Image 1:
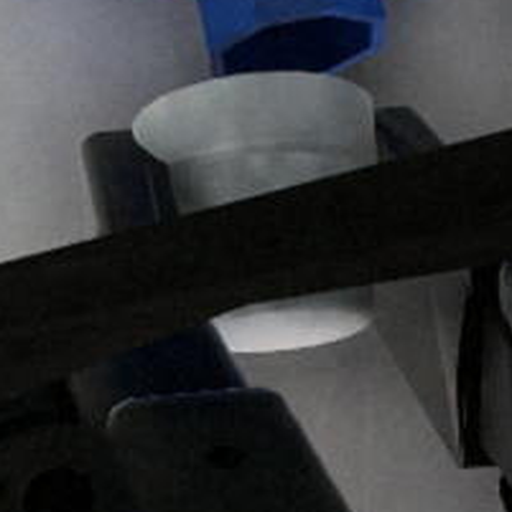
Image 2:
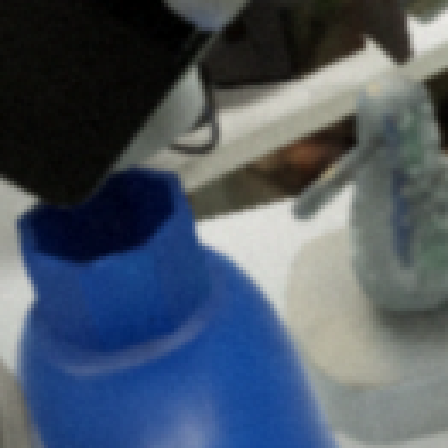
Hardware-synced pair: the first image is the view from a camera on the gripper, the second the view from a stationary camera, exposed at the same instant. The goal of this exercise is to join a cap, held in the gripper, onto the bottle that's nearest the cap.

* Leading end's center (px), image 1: (250, 114)
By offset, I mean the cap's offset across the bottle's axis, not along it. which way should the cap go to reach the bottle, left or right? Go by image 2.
left
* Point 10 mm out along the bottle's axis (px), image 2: (78, 136)
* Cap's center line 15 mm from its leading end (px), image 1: (269, 250)
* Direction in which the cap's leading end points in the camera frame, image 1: [-0.06, -0.93, 0.37]
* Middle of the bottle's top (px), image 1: (296, 49)
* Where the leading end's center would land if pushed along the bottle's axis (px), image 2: (108, 181)
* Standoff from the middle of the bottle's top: 6.9 mm
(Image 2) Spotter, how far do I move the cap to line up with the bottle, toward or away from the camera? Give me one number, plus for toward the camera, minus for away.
+6.2 mm
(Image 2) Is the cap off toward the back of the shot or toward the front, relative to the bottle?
Toward the back
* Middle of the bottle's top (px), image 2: (102, 214)
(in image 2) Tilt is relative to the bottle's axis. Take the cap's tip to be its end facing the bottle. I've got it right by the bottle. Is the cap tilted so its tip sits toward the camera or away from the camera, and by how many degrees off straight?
Tip toward the camera, 3°
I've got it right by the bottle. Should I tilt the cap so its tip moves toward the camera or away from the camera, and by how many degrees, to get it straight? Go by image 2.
Tip away from the camera, 3°
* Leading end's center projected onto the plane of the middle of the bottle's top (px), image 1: (237, 55)
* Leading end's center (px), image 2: (92, 129)
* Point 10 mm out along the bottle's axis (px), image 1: (315, 135)
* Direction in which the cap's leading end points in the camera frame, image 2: [0.15, 0.87, 0.47]
